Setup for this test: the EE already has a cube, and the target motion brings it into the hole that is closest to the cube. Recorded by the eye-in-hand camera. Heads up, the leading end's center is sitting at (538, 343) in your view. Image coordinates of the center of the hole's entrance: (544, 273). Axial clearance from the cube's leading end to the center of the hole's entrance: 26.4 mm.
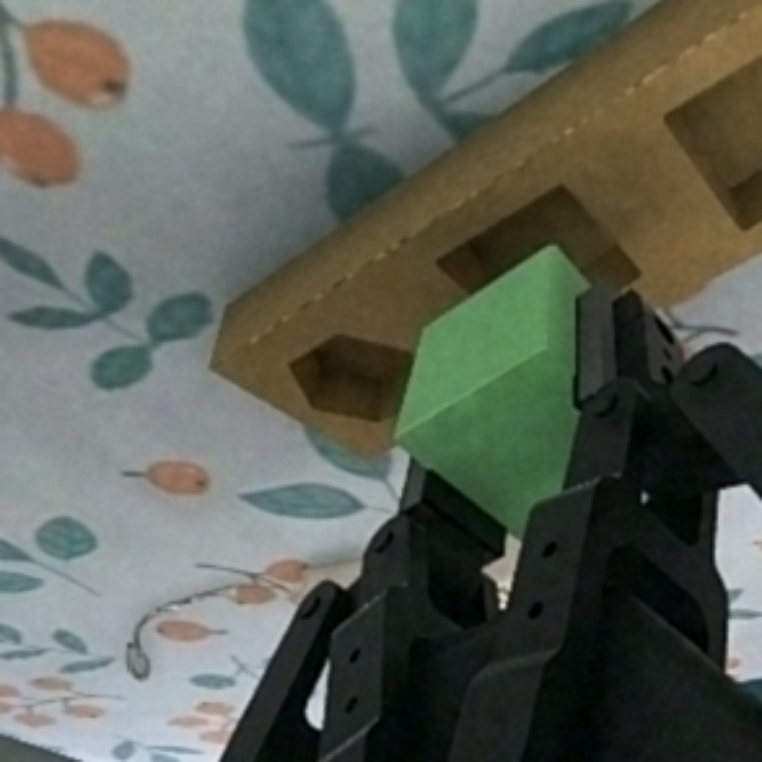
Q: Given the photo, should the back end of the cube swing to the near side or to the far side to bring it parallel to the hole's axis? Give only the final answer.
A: far side
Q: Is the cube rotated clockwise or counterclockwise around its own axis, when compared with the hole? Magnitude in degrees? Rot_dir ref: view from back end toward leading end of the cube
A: counterclockwise, 2 degrees
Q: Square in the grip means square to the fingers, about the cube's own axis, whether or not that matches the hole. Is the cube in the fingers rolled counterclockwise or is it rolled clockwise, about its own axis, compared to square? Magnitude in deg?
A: clockwise, 2 degrees
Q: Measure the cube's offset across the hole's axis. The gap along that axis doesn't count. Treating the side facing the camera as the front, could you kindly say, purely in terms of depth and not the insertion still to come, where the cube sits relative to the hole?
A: In front of it
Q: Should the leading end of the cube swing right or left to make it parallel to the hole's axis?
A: left
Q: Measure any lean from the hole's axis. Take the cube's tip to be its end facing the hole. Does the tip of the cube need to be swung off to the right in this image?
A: No.
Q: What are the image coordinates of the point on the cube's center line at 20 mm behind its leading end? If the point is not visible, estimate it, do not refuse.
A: (534, 398)
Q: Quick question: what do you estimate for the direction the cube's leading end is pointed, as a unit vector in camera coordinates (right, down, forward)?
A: [-0.01, -0.64, 0.77]
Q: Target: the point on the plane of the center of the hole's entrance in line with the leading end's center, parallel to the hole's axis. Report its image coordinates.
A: (535, 264)
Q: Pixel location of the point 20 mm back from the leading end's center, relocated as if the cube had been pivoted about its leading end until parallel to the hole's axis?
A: (542, 412)
